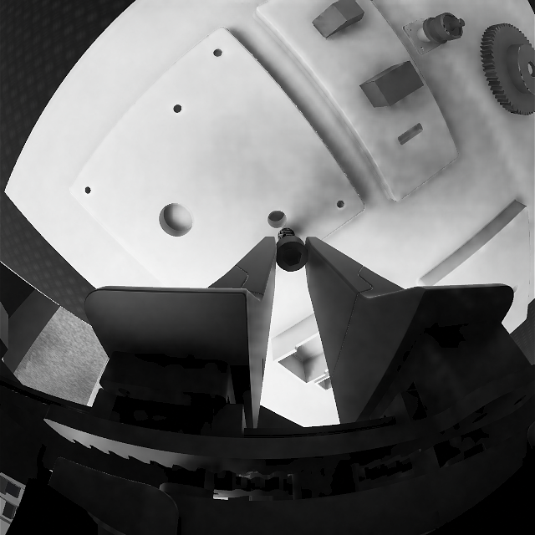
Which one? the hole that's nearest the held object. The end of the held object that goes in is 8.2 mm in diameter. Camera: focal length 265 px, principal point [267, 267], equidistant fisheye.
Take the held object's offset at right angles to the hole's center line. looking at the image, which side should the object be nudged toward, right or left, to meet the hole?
left
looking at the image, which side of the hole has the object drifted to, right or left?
right
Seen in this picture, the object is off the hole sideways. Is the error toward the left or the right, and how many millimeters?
Toward the right, 2.0 mm
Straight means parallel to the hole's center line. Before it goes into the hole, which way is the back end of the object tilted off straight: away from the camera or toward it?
The back end is tilted 7° toward the camera.
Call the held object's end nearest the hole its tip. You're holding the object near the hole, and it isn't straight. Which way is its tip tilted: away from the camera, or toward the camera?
away
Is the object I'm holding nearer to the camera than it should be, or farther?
It's farther than it should be.
